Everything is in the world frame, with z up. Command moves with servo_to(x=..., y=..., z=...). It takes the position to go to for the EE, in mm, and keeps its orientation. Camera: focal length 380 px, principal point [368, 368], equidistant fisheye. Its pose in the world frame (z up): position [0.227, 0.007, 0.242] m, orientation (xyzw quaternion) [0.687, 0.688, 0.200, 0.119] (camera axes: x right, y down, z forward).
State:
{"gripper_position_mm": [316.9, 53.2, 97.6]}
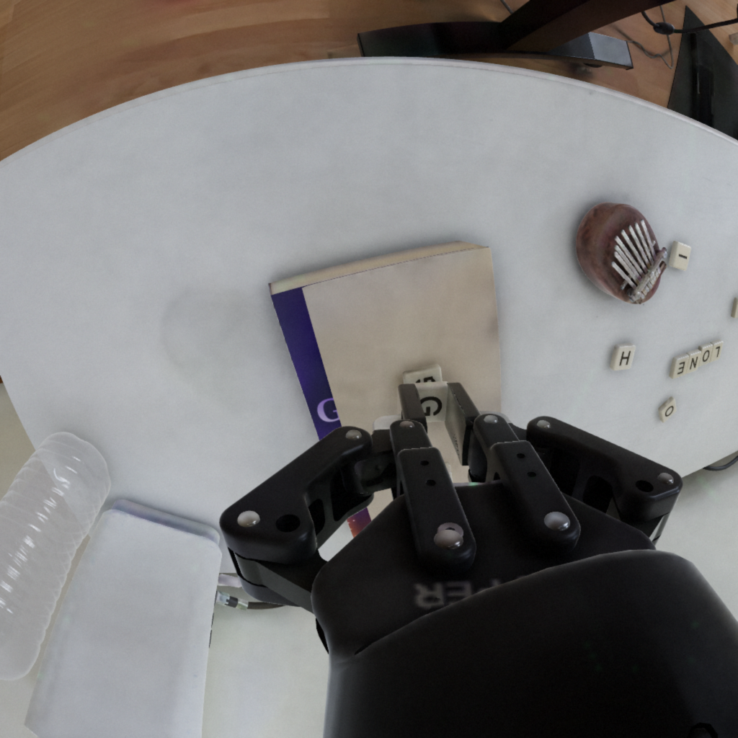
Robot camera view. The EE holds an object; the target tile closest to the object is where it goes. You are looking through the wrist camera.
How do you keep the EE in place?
servo_to(x=316.9, y=53.2, z=97.6)
